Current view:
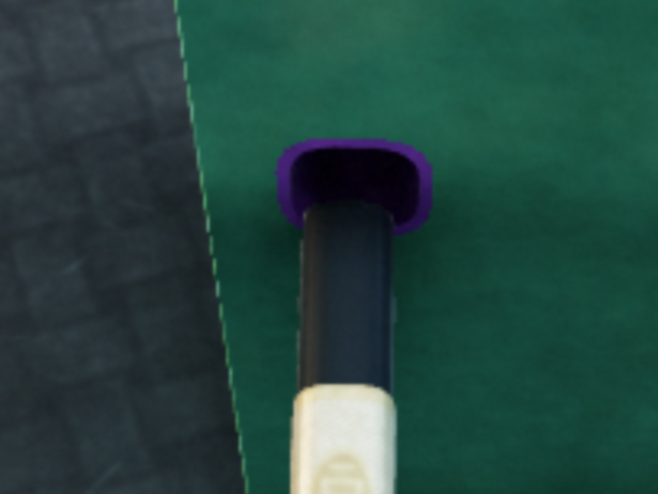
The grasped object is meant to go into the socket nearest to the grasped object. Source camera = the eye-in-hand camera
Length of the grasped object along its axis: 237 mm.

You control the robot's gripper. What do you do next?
Swing the grasped object's tail end 3.2° farther from the camera, pivoting on its leading end. Move the grasped object 3.3 mm closer to the camera. Then guide it straight in.
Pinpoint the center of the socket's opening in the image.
(354, 189)
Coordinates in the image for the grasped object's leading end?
(348, 224)
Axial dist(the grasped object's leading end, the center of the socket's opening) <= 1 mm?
Yes
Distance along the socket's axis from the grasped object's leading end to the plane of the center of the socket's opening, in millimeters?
0.8 mm
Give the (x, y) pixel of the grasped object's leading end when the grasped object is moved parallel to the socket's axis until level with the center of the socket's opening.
(349, 215)
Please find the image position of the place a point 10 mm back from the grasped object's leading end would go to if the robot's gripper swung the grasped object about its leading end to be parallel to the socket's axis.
(345, 335)
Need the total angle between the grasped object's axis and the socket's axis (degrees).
3.3
